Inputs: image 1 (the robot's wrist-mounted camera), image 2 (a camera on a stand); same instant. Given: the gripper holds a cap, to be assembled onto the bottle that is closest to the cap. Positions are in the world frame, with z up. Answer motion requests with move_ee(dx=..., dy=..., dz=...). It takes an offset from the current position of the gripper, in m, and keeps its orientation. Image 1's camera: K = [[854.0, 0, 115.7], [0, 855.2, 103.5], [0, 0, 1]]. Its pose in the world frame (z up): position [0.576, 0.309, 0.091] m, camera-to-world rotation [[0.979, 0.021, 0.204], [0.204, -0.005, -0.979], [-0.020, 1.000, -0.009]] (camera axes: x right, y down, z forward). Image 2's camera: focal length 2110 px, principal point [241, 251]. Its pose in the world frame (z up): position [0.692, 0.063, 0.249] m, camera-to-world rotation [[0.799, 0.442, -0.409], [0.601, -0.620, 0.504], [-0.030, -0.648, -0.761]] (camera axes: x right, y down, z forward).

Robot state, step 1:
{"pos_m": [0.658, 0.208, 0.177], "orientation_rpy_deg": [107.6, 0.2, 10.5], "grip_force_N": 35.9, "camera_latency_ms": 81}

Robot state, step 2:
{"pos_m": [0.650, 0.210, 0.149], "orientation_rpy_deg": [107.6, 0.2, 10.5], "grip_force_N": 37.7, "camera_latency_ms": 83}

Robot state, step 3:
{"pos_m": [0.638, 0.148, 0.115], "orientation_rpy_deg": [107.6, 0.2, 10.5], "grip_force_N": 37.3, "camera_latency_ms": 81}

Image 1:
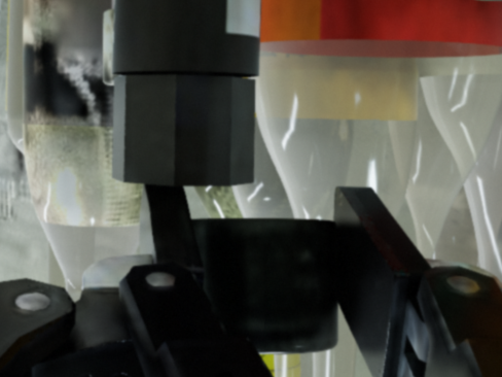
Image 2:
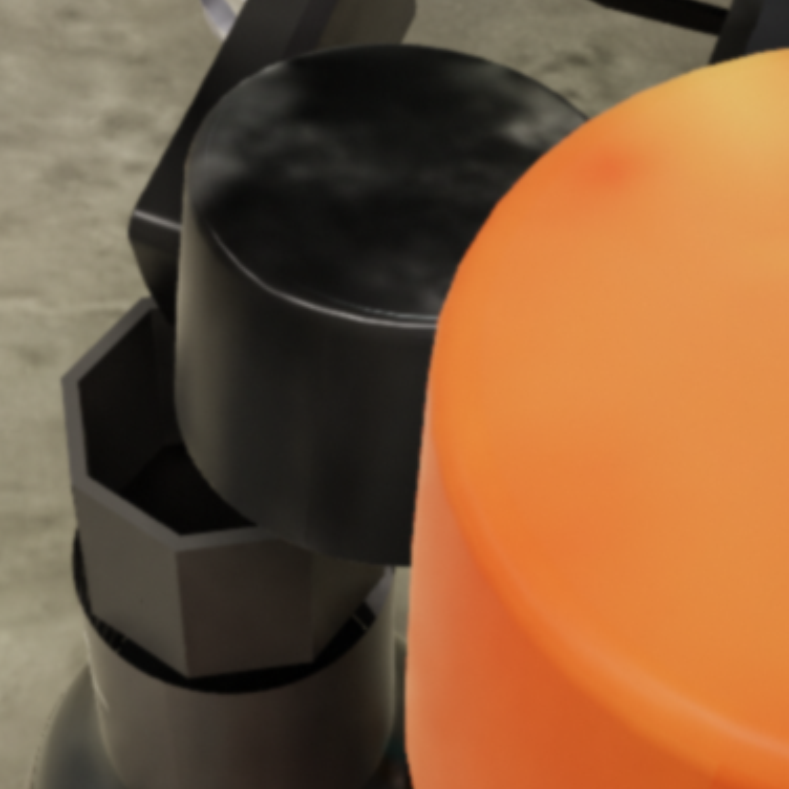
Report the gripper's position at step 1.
[0.658, 0.208, 0.177]

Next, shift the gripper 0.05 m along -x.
move_ee(dx=-0.050, dy=0.000, dz=0.000)

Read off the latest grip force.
37.3 N
